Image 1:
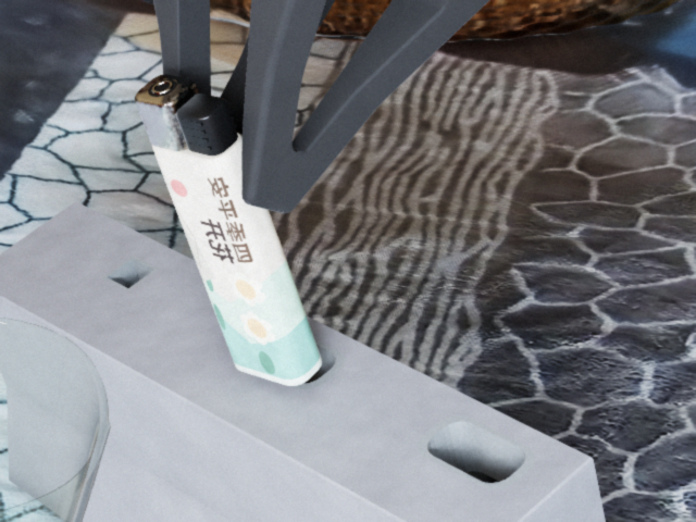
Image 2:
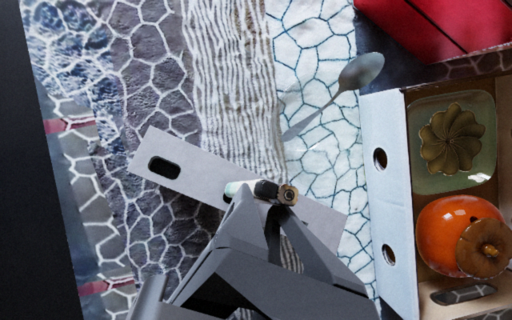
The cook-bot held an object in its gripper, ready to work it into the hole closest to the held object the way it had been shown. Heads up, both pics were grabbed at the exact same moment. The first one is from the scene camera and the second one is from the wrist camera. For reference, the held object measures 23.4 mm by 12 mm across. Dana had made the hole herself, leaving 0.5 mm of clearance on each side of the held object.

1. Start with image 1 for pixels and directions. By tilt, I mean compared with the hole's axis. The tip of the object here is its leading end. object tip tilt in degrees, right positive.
3.0
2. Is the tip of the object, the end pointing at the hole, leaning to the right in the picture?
Yes
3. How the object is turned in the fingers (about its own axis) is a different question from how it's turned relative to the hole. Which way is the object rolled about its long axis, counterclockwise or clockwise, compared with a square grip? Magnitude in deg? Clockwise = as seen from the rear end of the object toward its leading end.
counterclockwise, 6.9 deg
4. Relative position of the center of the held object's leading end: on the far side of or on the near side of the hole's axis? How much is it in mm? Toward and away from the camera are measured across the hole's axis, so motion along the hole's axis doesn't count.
near side, 4.4 mm
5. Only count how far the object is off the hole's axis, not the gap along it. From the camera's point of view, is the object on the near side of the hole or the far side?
The near side.
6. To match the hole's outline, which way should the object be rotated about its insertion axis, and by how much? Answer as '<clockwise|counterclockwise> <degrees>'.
clockwise 7.3
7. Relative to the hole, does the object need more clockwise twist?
Yes.
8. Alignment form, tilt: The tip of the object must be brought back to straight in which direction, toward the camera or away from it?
The tip must be brought back 2.1° away from the camera.
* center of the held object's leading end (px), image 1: [279, 365]
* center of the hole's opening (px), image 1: [291, 356]
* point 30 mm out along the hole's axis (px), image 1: [263, 260]
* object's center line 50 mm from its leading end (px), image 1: [218, 200]
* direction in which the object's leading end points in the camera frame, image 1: [0.26, 0.78, 0.56]
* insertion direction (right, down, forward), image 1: [0.21, 0.78, 0.59]
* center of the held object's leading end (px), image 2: [238, 192]
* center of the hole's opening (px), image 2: [237, 199]
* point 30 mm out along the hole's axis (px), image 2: [246, 200]
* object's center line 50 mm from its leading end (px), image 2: [260, 192]
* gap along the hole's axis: 1.8 mm
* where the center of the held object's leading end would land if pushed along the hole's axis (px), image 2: [238, 192]
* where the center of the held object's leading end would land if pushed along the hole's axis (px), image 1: [280, 371]
